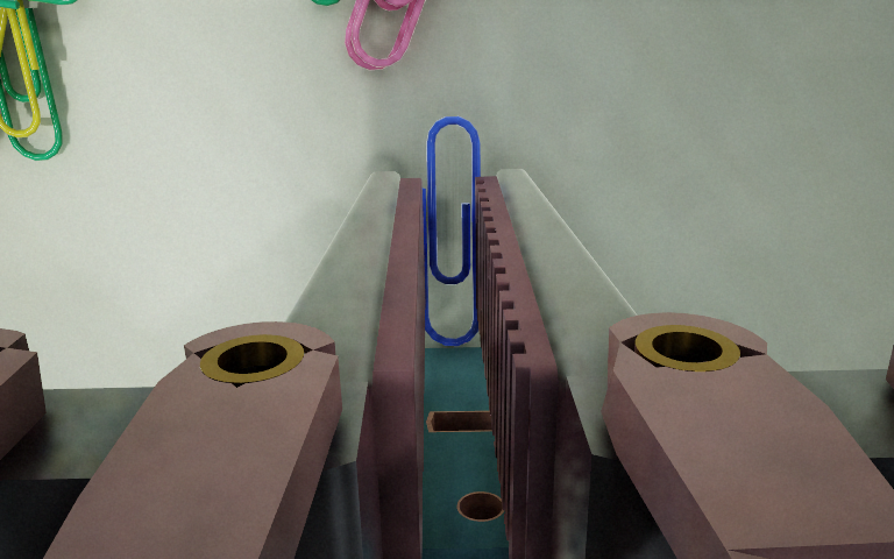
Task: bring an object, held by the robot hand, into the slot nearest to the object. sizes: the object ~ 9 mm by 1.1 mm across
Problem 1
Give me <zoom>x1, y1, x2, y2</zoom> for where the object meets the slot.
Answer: <zoom>250, 40, 650, 440</zoom>
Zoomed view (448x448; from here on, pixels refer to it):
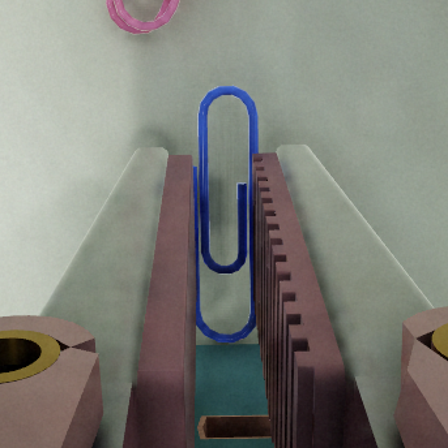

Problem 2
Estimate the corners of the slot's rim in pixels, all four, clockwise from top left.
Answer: (203, 417), (300, 415), (304, 436), (202, 437)

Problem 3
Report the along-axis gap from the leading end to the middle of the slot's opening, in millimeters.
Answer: 11

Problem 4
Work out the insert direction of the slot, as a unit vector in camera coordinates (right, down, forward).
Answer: [0.02, 0.94, 0.34]

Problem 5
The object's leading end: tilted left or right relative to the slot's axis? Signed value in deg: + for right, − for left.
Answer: 0

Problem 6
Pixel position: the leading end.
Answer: (225, 342)

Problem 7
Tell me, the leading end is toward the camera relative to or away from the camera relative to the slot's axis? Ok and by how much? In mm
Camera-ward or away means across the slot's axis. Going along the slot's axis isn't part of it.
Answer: 3 mm away

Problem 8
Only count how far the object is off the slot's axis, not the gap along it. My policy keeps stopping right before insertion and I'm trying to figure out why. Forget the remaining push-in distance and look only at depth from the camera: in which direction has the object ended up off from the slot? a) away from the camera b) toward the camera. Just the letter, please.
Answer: a

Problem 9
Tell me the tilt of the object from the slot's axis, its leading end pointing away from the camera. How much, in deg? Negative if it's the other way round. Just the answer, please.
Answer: -3

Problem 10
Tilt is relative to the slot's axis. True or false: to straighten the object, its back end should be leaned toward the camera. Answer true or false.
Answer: true

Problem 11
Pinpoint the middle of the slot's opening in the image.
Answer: (252, 426)

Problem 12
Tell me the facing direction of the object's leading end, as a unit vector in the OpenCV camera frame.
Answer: [0.02, 0.96, 0.28]

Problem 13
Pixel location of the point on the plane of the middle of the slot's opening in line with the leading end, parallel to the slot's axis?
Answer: (227, 417)

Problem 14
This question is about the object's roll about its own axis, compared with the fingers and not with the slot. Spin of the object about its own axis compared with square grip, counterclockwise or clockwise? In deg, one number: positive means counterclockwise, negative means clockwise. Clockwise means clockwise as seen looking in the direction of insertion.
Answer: -11

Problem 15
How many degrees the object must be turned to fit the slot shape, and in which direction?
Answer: 9° counterclockwise

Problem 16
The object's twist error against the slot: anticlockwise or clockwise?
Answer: The twist error is clockwise.

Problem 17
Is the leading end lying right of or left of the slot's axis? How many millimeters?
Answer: 3 mm left
